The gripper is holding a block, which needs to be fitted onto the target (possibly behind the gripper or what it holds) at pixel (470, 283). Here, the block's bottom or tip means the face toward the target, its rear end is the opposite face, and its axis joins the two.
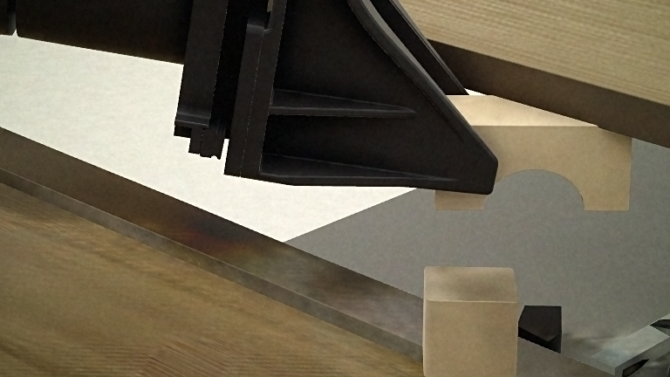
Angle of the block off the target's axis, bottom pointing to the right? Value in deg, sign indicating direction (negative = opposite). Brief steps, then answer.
Bottom at [528, 194]
20 mm back along its center line: [530, 136]
If it were straight, that would be at [531, 136]
The difference has a component of 0.5 px to the left
At about 3.12 px/mm, that's 0.5 / 3.12 = 0.2 mm
Its rear end leans asin(0.2 / 20) = 1° that way, so its bottom points to the right
Answer: 1

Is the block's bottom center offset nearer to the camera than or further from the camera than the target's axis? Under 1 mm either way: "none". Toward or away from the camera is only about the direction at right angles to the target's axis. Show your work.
Bottom at [528, 194], target at [470, 283]
Gap along the axis ≈ 33.3 mm
Pushed straight on, it lands at [524, 287]
Its miss has a component of 2.1 px nearer to the camera
Scale that way ≈ 1.22 px/mm
Offset = 2.1 / 1.22 = 1.7 mm
Answer: nearer

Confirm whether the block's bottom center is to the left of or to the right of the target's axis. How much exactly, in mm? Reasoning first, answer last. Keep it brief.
Bottom at [528, 194], target at [470, 283]
Gap along the axis ≈ 33.3 mm
Pushed straight on, it lands at [524, 287]
Its miss has a component of 54.3 px to the right
Scale that way ≈ 3.02 px/mm
Offset = 54.3 / 3.02 = 18.0 mm
Answer: 18.0 mm right

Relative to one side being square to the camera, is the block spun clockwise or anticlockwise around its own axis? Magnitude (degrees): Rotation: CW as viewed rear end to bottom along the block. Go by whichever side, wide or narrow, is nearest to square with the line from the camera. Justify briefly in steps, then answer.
Across its bottom, its midline runs from [433, 193] to [623, 194]
Square to the camera, that would run from [434, 190] to [624, 197]
So it's rolled about 4° anticlockwise
Answer: 4° anticlockwise

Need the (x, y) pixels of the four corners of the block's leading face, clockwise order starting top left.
[432, 177], [619, 178], [628, 211], [434, 210]

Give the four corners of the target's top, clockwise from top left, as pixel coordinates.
[423, 265], [514, 266], [519, 301], [425, 300]

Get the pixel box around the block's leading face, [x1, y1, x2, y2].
[432, 177, 628, 211]

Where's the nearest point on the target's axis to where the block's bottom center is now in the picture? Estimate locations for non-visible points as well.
[473, 190]

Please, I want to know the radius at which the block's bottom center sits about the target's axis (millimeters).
18.0
